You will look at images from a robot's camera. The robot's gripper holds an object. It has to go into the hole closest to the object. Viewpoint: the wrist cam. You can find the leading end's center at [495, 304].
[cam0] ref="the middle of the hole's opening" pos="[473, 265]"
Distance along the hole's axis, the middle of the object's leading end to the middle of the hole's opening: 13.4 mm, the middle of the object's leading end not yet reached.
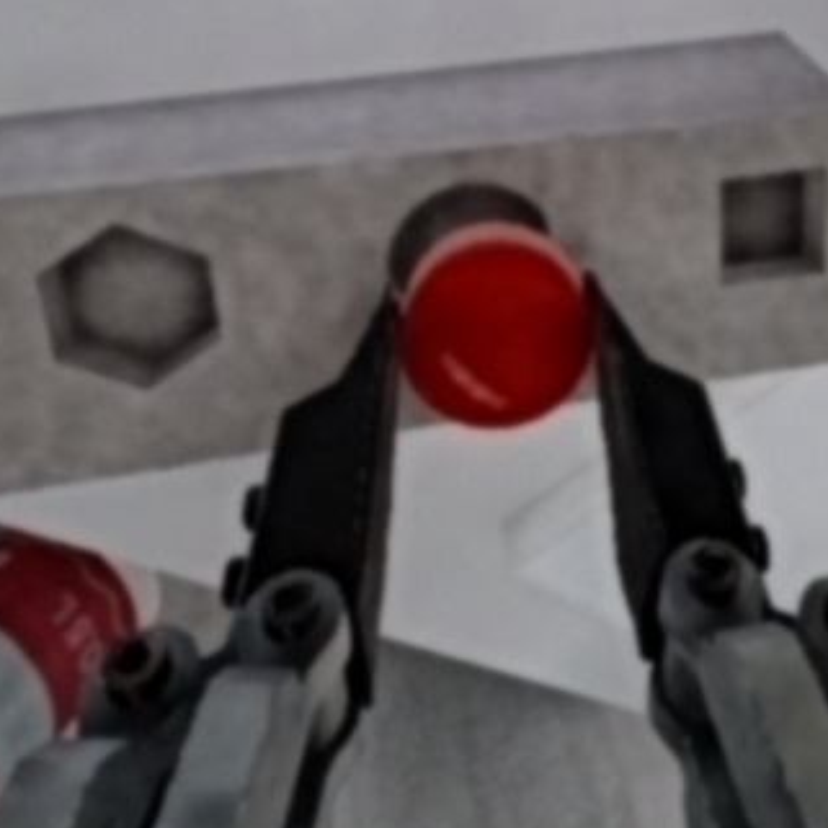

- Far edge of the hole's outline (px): [495, 340]
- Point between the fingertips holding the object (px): [494, 283]
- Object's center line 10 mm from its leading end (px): [496, 329]
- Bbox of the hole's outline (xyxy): [385, 181, 558, 344]
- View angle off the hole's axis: 22°
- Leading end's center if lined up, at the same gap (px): [481, 292]
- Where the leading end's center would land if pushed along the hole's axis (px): [486, 276]
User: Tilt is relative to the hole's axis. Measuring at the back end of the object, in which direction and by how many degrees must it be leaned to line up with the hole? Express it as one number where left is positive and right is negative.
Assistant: -5°
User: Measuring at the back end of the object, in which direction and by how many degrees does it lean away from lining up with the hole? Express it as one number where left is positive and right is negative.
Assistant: +5°
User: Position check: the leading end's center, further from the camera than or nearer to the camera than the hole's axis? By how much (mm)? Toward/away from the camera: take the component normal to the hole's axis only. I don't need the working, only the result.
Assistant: 3.0 mm further
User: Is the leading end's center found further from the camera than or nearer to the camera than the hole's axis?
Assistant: Further
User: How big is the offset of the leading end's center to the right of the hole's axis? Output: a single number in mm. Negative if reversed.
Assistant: 1.7
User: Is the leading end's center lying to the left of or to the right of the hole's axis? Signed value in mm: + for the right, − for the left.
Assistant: 1.7
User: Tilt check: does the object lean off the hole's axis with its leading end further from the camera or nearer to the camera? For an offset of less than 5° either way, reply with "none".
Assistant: none
